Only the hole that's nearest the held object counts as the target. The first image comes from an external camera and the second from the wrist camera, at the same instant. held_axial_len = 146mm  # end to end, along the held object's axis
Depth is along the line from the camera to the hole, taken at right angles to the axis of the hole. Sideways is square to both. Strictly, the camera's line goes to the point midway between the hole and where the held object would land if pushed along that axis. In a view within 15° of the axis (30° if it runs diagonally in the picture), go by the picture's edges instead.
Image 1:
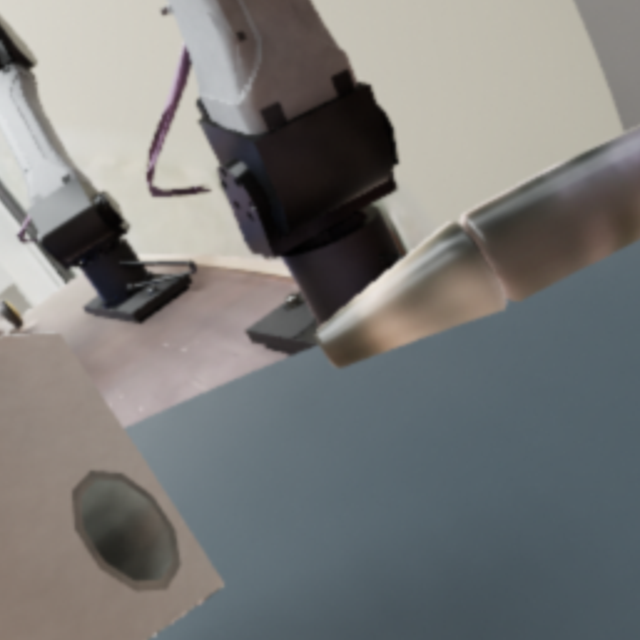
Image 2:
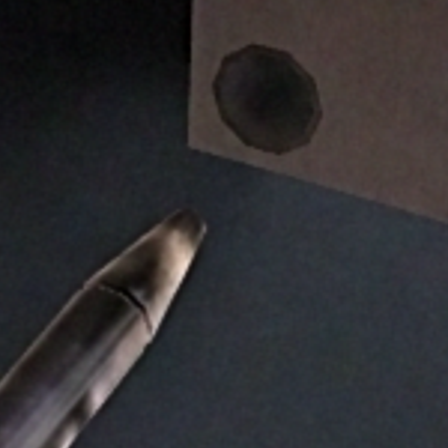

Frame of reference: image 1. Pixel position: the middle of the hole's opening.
(128, 529)
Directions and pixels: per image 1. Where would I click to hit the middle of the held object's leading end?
(325, 351)
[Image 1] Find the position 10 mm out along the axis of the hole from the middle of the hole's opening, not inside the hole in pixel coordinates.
(188, 483)
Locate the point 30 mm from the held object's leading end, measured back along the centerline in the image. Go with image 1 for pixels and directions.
(589, 206)
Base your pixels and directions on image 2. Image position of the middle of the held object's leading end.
(192, 220)
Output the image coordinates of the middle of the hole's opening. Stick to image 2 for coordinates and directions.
(266, 100)
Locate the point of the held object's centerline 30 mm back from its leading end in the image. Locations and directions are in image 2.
(53, 390)
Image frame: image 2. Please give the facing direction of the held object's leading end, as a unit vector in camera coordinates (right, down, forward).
[0.60, -0.65, 0.46]
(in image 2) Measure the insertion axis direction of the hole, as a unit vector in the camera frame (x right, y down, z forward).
[0.58, -0.55, 0.61]
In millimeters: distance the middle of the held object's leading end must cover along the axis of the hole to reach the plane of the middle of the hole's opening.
30.0 mm
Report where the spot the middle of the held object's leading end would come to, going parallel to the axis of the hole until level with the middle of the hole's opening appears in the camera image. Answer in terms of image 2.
(285, 116)
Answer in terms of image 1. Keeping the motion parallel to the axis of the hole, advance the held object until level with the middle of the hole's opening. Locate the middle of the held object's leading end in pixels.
(123, 504)
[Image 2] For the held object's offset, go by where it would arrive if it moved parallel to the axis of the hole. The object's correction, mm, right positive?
-3.4 mm
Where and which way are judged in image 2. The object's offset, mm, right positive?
3.4 mm
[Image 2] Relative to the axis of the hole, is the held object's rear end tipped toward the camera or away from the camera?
away
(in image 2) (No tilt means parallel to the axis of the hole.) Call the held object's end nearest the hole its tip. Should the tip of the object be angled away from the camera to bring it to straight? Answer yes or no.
yes
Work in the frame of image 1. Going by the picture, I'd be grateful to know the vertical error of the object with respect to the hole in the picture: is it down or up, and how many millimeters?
Up, 2.6 mm
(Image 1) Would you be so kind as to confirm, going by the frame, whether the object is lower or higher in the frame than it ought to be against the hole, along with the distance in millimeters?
Higher, 2.6 mm
